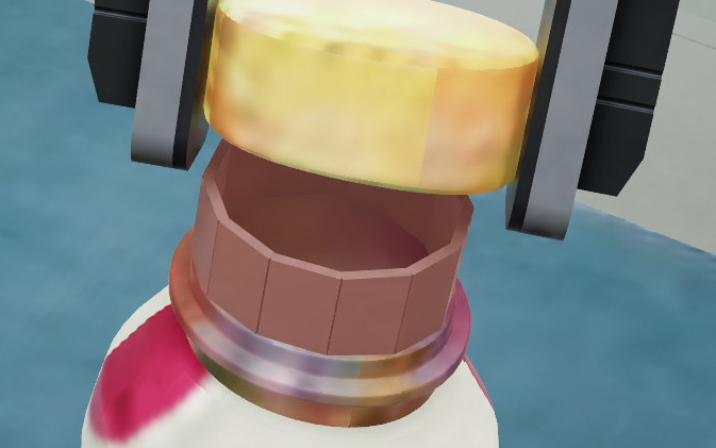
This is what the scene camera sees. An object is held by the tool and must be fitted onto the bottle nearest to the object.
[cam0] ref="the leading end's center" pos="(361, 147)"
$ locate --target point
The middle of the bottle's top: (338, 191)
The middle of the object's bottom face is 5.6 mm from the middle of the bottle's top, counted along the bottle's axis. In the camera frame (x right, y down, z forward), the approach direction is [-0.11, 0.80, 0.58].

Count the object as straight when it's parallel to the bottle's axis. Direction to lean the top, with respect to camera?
Toward the camera.
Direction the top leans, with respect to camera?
Away from the camera.
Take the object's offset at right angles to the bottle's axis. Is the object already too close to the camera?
No
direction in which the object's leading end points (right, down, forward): [-0.14, 0.94, 0.30]
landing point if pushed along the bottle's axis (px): (354, 184)
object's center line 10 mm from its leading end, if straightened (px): (373, 79)
